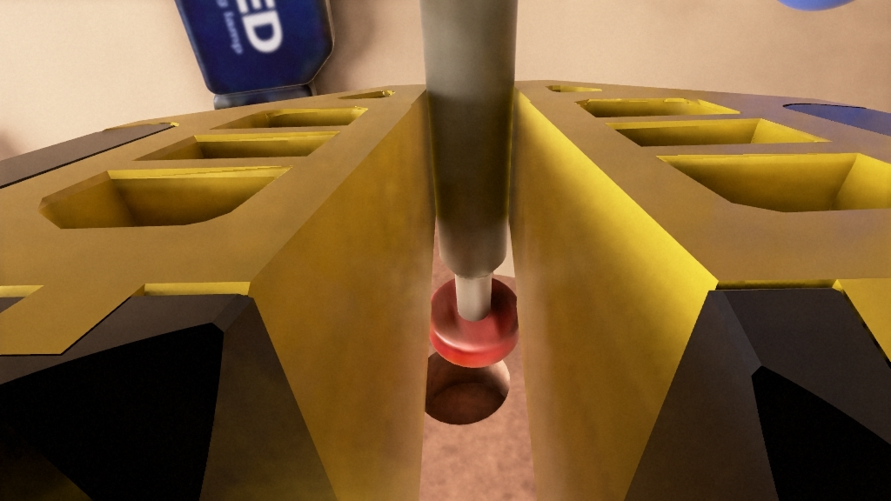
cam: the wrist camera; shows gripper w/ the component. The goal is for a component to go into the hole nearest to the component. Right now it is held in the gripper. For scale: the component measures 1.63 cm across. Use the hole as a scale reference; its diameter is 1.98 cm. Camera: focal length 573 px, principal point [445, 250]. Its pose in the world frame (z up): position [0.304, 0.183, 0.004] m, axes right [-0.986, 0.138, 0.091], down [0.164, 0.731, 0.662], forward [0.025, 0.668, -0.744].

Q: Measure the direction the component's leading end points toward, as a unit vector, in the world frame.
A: [0.08, 0.99, -0.08]

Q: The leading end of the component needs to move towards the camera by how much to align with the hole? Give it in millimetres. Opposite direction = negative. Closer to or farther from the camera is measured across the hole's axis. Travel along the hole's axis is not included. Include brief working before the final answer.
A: Leading end at [474, 330], hole at [461, 381]
Gap along the axis ≈ 19.7 mm
Pushed straight in, it lands at [483, 392]
Its miss has a component of 14.3 px nearer to the camera
Scale that way ≈ 4.14 px/mm
Offset = 14.3 / 4.14 = 3.5 mm
So: -3.5

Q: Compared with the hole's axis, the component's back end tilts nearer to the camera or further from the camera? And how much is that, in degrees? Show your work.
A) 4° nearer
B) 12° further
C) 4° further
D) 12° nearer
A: If it were straight, the component would be seen about 40° from end-on
It's seen about 36° from end-on
Its back end leans 40 - 36 = 4° nearer to the camera, so its leading end points further from the camera
So: A

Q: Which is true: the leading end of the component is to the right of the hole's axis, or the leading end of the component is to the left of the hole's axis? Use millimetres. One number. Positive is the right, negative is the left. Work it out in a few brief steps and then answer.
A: Leading end at [474, 330], hole at [461, 381]
Gap along the axis ≈ 19.7 mm
Pushed straight in, it lands at [483, 392]
Its miss has a component of 19.2 px to the right
Scale that way ≈ 4.88 px/mm
Offset = 19.2 / 4.88 = 3.9 mm
So: +3.9

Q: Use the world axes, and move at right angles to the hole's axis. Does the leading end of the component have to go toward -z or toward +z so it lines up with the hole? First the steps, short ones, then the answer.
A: Move to the right ≈ -3.9 mm, along [-1.00, 0.01, -0.01]
Move further from the camera ≈ 3.5 mm, along [0.01, 0.00, -1.00]
z: -3.9 × -0.01 + 3.5 × -1.0 = -3.5 mm
So: -z

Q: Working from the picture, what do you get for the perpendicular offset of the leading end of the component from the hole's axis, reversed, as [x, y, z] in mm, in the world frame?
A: [4.0, -0.1, -3.4]

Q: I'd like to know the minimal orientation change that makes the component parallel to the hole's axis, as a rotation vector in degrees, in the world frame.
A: [4, 0, 4]
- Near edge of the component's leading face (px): [481, 369]
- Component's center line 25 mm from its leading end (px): [472, 231]
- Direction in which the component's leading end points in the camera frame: [0.05, 0.69, 0.72]
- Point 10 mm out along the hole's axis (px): [456, 352]
